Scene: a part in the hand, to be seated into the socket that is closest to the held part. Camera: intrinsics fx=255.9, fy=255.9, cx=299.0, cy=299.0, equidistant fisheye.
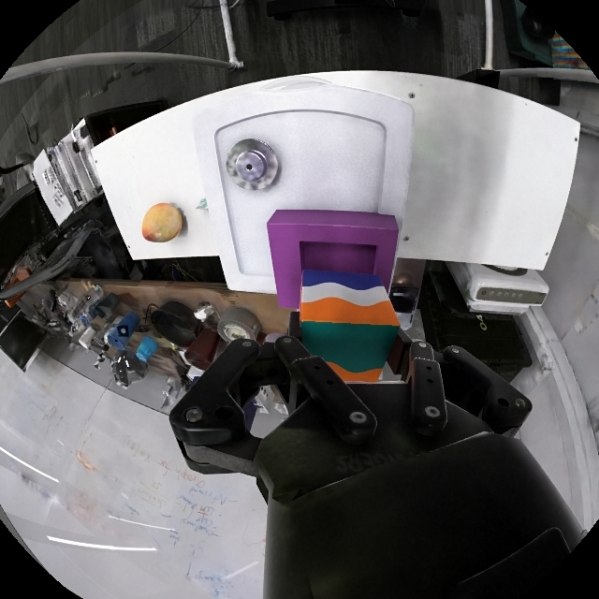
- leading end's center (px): (336, 303)
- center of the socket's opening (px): (338, 275)
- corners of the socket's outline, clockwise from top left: (299, 240), (379, 245), (370, 305), (303, 300)
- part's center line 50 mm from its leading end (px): (343, 350)
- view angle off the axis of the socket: 36°
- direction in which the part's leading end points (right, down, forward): [0.03, -0.58, 0.82]
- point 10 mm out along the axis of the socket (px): (337, 282)
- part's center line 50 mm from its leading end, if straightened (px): (329, 355)
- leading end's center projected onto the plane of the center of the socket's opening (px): (339, 282)

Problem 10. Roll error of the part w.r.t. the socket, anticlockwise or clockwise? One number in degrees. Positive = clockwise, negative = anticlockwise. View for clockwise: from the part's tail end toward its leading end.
6

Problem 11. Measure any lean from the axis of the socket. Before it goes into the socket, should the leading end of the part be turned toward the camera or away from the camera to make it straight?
toward

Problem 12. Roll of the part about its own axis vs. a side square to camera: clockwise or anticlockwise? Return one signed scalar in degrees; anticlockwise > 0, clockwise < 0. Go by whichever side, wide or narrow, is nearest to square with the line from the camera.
-15

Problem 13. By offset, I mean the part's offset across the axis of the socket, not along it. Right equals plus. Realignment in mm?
-2 mm

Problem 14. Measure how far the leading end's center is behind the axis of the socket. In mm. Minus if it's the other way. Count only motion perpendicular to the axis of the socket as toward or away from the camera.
7

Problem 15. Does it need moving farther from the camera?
No.

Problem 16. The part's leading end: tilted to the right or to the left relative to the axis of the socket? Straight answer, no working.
left

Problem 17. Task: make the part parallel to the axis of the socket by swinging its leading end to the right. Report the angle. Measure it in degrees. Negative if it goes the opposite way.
9
